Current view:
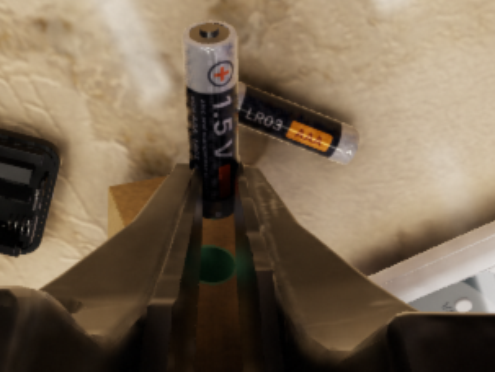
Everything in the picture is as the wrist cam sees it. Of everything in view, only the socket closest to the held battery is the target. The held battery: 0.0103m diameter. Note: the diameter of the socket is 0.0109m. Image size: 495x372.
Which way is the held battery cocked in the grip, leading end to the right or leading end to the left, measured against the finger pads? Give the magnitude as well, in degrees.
Right, 1 deg
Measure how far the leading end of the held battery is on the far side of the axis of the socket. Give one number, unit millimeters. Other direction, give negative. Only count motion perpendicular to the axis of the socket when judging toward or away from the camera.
0
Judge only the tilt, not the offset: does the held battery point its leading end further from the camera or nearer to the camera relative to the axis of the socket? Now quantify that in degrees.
Further, 7 deg
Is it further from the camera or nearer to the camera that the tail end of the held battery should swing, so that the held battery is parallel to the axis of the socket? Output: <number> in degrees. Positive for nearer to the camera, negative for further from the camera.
-7
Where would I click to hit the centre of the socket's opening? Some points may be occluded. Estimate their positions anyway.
[210, 264]
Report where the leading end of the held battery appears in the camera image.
[215, 203]
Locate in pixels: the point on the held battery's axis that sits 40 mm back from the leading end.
[209, 46]
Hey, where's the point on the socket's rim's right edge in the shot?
[234, 266]
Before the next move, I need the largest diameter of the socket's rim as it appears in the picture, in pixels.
48 px
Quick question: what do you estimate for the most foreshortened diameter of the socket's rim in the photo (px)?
35 px
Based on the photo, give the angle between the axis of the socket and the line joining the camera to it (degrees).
47 deg
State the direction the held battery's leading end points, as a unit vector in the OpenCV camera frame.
[0.02, 0.87, 0.50]
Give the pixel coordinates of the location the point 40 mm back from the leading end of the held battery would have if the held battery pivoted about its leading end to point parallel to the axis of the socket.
[232, 35]
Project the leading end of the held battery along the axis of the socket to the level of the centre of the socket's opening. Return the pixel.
[209, 262]
